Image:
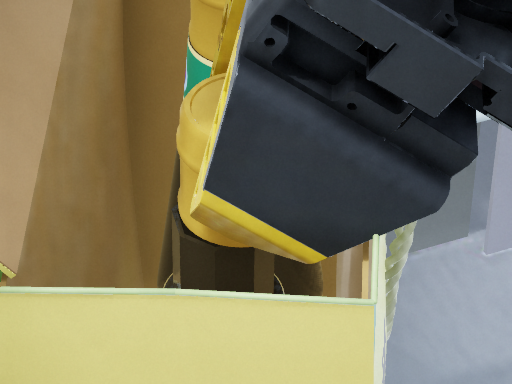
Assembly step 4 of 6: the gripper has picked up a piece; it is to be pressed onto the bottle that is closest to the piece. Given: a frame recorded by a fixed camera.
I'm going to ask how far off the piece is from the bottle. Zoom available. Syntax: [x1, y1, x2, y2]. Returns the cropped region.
[160, 100, 410, 350]
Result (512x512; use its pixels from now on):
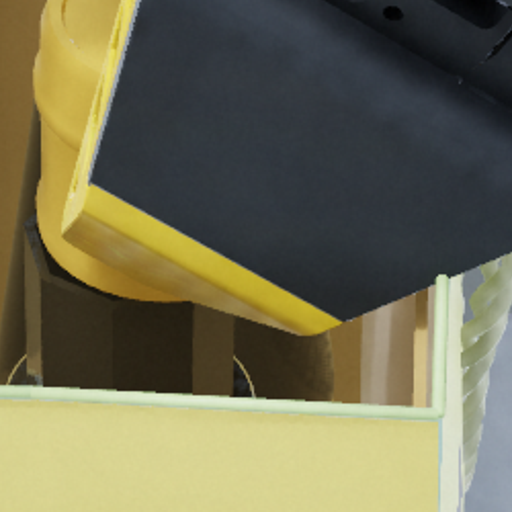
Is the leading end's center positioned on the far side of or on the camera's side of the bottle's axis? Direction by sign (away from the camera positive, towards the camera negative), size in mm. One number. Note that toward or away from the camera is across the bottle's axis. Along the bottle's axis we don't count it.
1
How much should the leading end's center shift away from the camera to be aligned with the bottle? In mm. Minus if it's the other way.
-1
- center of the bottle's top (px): (130,235)
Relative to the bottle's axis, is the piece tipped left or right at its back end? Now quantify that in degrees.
right, 1°
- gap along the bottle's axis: 2 mm
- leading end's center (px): (165,216)
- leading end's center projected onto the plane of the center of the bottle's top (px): (165,229)
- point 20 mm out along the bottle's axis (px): (129,119)
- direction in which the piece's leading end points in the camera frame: [-0.01, 0.76, 0.65]
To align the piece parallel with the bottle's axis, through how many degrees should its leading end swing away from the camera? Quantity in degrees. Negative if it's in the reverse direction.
1
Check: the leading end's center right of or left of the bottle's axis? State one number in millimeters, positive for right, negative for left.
5
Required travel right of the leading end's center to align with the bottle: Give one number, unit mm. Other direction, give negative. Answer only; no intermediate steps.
-5
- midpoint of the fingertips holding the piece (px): (111,158)
